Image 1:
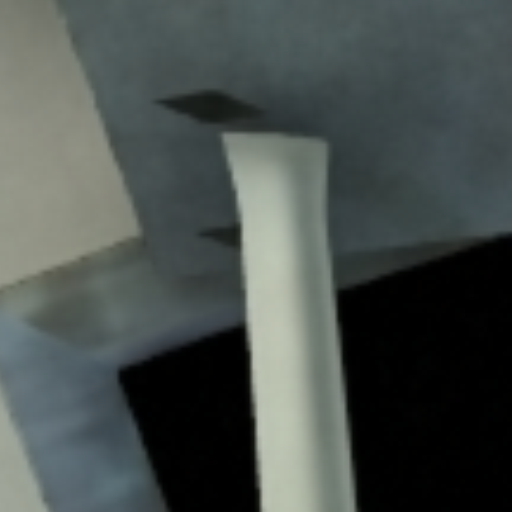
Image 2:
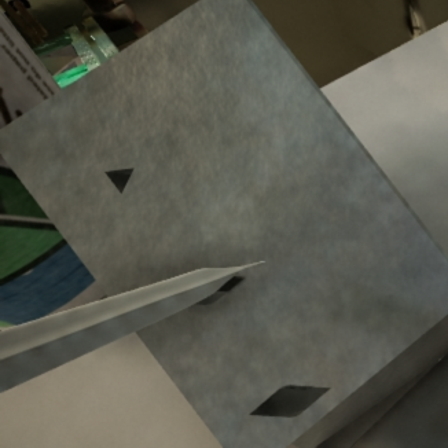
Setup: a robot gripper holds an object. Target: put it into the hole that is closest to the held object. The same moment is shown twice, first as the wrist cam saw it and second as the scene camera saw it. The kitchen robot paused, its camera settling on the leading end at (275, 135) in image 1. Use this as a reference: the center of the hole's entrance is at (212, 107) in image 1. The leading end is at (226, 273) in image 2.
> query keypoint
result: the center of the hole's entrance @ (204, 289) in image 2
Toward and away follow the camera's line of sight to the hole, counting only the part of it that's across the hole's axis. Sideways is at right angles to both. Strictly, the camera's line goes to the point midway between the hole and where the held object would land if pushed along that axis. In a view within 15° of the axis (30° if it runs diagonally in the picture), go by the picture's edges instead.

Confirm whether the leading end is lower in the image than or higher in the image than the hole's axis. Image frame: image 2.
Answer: Higher
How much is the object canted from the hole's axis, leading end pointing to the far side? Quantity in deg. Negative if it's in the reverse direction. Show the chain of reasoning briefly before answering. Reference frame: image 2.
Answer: If it were straight, the object would be seen about 24° from end-on
It's seen about 24° from end-on
Its back end leans 24 - 24 = 0°
Answer: 0
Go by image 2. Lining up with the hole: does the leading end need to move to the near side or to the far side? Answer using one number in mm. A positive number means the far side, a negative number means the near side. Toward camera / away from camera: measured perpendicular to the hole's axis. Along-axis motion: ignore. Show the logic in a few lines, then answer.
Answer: Image 2: leading end at (226, 273), hole at (204, 289)
Image 1: leading end at (275, 135), hole at (212, 107)
Let g be the gap along the axis, d the offset away from image 2's camera, and s the offset downward in image 2
s ≈ -1.2 mm
In image 2 it looks -3.7 mm out along the axis: 0.45 g + 0.89 d + 0.01 s = -3.7
In image 1 it looks 4.0 mm out along the axis: 0.7 g - 0.11 d + 0.71 s = 4.0
Solving: g = 5.8 mm, d = -7.1 mm
Answer: 7.1
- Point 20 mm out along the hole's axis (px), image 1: (223, 224)
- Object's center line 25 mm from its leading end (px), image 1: (291, 289)
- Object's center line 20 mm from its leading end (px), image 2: (151, 301)
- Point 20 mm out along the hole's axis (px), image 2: (130, 320)
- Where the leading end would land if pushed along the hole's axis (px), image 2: (240, 267)
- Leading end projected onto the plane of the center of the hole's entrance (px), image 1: (271, 102)
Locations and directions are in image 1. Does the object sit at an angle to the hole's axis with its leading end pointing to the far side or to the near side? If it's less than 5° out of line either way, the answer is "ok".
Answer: ok
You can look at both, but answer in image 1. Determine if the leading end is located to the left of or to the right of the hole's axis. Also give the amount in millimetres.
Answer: 7.2 mm right
